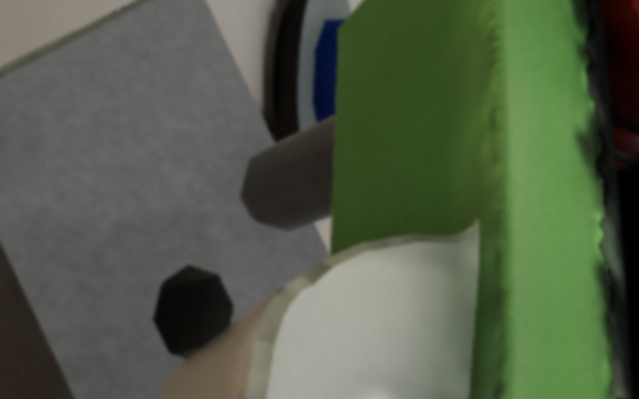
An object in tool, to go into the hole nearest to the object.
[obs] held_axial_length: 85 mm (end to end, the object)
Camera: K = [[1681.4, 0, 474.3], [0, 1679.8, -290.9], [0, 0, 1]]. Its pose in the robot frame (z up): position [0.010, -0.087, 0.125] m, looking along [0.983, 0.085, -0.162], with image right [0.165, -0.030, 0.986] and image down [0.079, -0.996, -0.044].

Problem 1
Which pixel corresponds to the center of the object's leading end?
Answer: (263,194)
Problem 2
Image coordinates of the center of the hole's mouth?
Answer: (194,313)
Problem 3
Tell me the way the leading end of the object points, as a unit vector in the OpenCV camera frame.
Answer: [-0.48, 0.39, 0.79]
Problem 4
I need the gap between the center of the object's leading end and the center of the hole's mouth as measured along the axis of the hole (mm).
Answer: 18.1 mm
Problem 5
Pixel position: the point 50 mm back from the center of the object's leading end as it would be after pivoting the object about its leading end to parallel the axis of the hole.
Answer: (604,92)
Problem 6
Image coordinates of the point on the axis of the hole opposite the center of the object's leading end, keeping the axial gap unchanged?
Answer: (289,291)
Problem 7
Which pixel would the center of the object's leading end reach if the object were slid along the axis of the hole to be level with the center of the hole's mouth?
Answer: (171,222)
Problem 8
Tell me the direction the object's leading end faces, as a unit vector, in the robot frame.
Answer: [0.72, -0.30, -0.62]
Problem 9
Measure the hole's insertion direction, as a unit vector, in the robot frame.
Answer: [0.59, -0.28, -0.75]
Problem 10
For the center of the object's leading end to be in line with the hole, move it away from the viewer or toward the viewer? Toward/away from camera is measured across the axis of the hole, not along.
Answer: away
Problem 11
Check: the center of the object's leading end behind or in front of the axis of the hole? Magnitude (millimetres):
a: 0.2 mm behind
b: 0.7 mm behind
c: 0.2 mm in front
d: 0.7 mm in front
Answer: d
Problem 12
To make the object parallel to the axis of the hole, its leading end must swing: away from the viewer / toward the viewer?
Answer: toward
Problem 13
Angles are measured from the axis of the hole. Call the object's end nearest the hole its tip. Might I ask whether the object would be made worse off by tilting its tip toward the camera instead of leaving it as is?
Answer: No
